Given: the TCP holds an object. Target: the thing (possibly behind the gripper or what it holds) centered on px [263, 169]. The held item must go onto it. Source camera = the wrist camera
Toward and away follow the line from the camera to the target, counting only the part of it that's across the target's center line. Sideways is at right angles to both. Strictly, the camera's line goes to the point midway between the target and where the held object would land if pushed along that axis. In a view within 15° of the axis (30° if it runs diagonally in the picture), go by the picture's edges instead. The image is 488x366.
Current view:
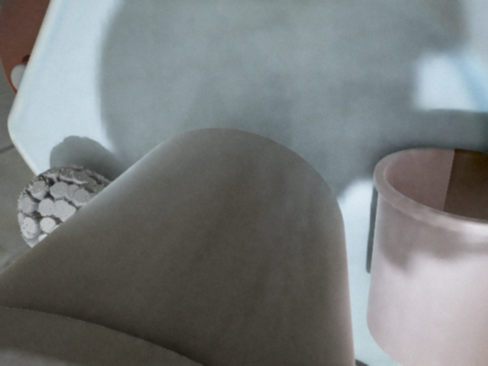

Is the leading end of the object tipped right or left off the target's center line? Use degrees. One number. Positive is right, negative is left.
-4

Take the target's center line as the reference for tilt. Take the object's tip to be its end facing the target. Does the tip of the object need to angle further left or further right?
Further right

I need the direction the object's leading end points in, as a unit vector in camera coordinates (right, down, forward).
[0.23, -0.51, 0.83]

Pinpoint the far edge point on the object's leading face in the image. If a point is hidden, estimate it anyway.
(192, 293)

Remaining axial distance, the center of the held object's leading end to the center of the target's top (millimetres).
82.7 mm

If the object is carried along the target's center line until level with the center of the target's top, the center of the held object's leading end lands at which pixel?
(260, 179)

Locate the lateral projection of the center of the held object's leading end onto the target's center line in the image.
(234, 216)

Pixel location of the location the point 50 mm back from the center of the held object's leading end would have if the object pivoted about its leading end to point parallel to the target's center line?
(206, 273)

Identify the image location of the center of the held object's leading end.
(232, 228)

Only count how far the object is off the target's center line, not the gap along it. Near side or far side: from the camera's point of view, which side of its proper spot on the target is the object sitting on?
Far side

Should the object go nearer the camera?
Yes

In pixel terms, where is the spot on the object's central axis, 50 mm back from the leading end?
(208, 284)

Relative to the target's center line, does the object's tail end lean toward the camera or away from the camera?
Away

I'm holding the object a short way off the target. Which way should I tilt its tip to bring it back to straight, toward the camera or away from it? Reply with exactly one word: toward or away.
away

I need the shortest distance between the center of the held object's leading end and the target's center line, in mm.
8.4 mm
